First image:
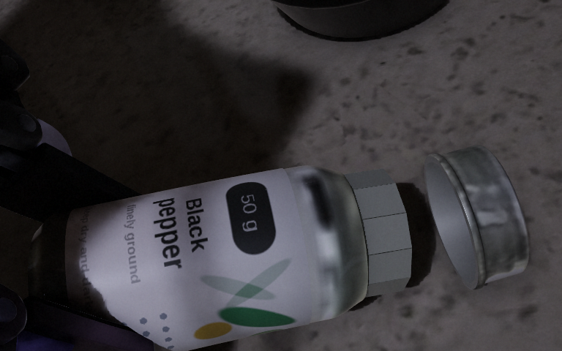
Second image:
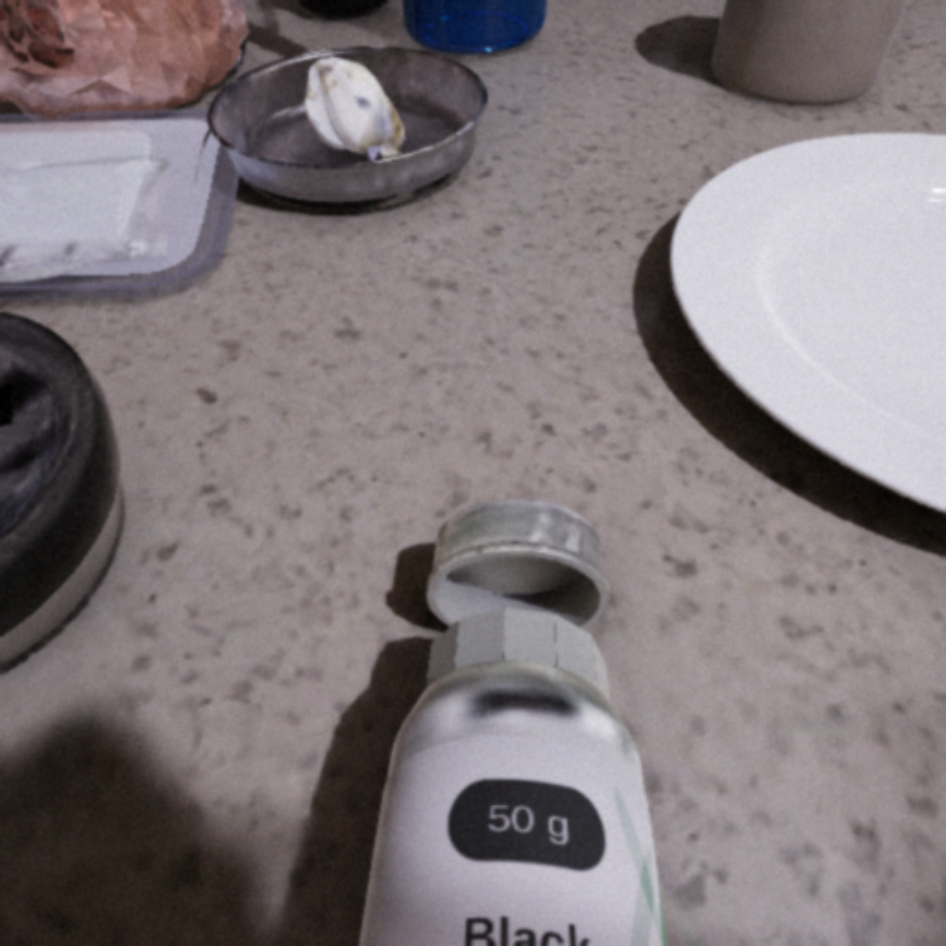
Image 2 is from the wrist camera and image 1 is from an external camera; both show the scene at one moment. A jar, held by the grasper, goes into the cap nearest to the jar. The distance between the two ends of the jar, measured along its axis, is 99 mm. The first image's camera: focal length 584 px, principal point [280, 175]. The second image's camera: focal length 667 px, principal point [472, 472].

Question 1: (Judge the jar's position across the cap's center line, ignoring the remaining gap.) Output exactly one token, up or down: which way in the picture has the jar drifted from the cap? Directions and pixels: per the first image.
up

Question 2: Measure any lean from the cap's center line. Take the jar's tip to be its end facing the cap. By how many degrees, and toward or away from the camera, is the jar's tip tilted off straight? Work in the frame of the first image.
9.7 degrees, away from the camera.

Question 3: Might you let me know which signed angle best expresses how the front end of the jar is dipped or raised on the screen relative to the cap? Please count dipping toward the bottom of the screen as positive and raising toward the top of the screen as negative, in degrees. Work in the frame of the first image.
+6.5°

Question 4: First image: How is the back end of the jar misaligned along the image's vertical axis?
Tilted up

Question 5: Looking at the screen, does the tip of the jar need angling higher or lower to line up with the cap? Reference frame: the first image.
Higher

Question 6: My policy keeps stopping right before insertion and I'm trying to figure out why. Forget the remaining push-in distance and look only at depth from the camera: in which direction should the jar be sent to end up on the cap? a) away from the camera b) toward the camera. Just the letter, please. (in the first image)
a

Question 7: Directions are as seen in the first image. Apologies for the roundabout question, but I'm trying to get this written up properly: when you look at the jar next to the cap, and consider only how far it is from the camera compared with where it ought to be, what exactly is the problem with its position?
It's too close to the camera

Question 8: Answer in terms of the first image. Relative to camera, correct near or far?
Far
